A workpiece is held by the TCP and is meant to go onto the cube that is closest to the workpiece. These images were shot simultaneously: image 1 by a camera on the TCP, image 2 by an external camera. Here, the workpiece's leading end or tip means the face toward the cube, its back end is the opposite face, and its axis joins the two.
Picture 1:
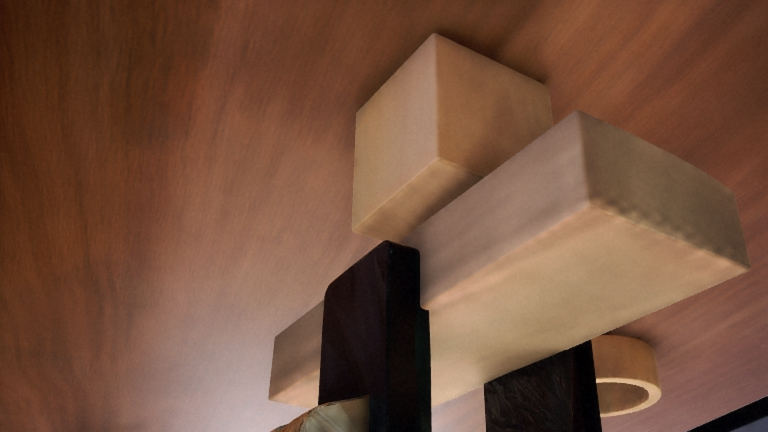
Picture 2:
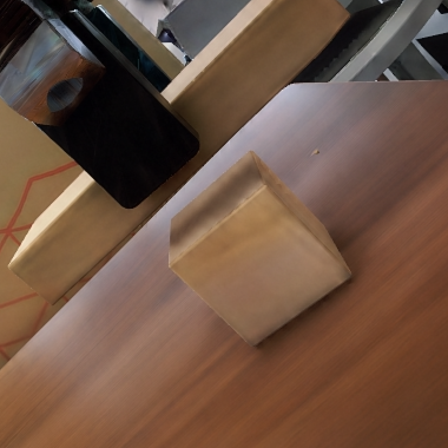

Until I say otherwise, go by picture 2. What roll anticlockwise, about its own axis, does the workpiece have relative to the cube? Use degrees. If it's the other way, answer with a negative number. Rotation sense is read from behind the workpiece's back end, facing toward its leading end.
1
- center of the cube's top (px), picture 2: x=211, y=204
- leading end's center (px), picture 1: x=459, y=269
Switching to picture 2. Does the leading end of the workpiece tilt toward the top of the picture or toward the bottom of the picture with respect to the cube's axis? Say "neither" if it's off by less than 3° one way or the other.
neither
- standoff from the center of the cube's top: 11.4 mm
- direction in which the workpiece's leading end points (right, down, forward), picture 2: [0.73, 0.67, 0.16]
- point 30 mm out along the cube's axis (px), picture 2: x=122, y=116
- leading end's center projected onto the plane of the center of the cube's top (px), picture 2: x=218, y=196
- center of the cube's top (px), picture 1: x=454, y=221
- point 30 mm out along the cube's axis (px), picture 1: x=459, y=376
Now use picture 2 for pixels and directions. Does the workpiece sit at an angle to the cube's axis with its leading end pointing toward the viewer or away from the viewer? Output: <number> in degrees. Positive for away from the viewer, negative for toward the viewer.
0
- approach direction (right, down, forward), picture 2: [0.72, 0.68, 0.16]
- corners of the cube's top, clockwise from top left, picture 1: x=347, y=232, x=437, y=157, x=568, y=209, x=468, y=271
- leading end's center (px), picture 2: x=185, y=163
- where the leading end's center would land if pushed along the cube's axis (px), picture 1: x=457, y=213
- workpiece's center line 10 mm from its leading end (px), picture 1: x=461, y=322
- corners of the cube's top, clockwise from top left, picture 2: x=168, y=219, x=252, y=146, x=266, y=184, x=165, y=268
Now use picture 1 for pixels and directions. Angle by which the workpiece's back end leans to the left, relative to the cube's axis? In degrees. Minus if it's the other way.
1
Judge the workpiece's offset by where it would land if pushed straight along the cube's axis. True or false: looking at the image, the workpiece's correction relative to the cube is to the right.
False
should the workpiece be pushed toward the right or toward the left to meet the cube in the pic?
toward the left
